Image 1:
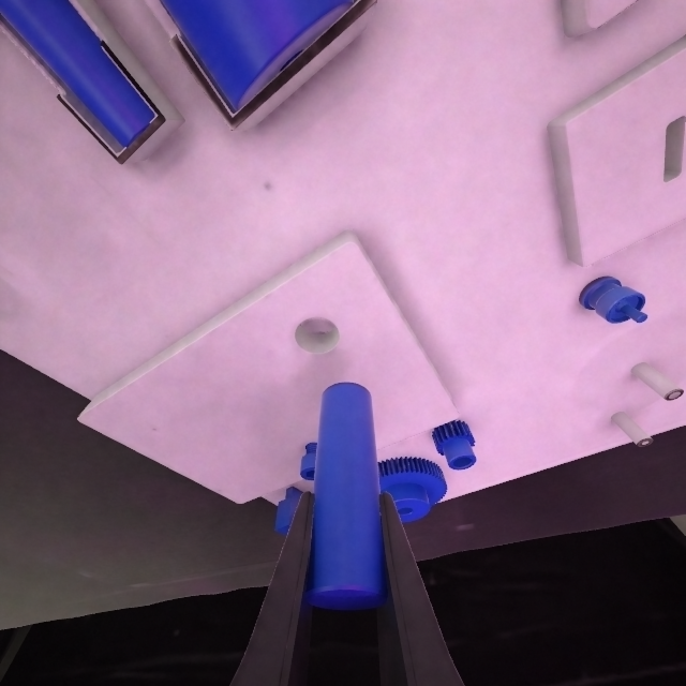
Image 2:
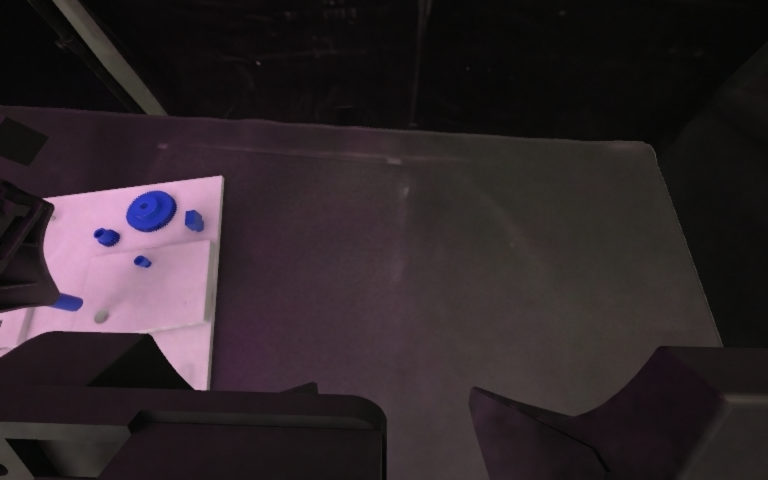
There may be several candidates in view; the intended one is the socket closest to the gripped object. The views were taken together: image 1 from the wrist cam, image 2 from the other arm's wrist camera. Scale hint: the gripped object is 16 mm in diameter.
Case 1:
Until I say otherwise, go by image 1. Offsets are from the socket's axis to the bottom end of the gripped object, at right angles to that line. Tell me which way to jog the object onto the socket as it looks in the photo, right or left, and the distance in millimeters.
Left, 9.7 millimeters
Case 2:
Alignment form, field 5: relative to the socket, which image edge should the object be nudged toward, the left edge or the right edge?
Left edge
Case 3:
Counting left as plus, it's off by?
-9.7 mm
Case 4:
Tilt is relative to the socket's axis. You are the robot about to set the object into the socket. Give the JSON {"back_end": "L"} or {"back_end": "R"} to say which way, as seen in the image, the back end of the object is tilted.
{"back_end": "L"}
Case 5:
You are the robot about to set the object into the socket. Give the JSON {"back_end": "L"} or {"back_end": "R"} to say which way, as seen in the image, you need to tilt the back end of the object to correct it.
{"back_end": "R"}
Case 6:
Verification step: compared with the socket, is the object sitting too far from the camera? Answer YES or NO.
YES
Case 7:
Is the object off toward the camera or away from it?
away
